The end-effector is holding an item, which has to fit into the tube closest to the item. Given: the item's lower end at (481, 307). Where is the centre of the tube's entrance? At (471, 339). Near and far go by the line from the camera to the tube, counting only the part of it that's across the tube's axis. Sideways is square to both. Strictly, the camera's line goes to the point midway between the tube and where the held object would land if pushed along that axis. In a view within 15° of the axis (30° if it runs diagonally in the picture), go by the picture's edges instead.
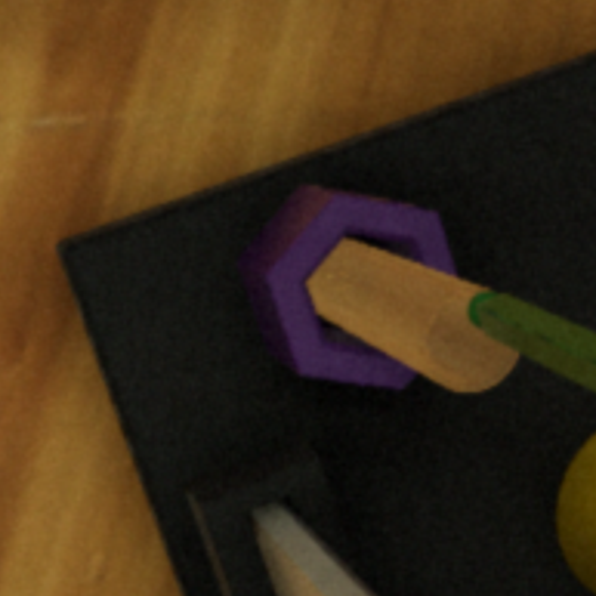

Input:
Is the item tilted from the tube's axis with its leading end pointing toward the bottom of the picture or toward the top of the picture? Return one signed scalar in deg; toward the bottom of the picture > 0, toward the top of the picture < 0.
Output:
-1.1
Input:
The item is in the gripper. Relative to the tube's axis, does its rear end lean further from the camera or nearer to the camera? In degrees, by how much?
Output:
Nearer, 0.3°
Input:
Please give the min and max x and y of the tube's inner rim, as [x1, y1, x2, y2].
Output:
[427, 295, 514, 384]
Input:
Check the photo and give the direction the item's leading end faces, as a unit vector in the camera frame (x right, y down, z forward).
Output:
[-0.37, -0.04, 0.93]
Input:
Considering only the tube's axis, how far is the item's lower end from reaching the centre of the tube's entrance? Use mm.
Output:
3.6 mm
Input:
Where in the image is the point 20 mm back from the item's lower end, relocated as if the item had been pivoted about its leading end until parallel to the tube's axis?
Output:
(532, 328)
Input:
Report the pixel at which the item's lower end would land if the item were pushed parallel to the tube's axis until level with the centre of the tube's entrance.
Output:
(473, 304)
